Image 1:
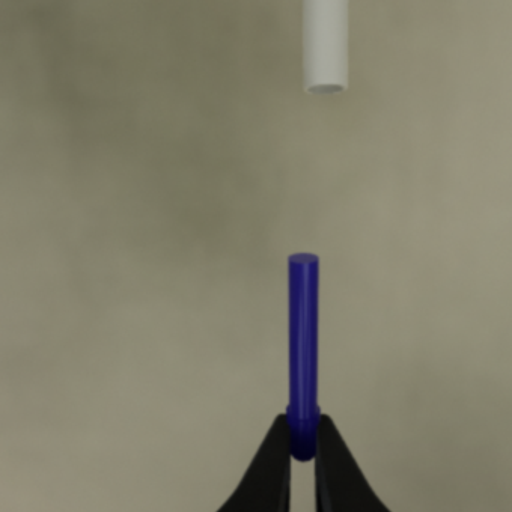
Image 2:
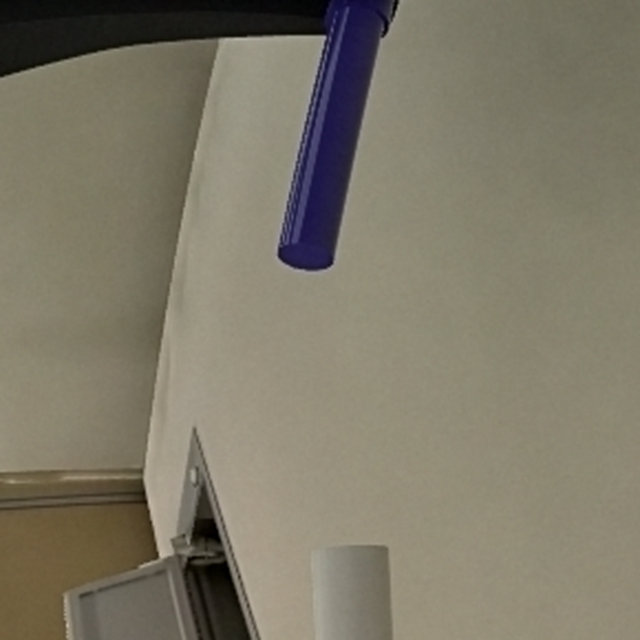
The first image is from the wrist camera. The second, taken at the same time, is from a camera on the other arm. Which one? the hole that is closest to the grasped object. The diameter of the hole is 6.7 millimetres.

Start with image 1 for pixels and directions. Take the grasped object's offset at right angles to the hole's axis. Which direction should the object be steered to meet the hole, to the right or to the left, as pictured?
It should be steered to the right.
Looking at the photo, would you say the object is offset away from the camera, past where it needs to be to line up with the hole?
No
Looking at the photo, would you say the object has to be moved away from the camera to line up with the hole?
Yes
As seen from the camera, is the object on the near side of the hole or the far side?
near
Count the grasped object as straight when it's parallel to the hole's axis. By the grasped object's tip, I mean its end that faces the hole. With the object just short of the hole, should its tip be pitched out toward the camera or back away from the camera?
Back away from the camera
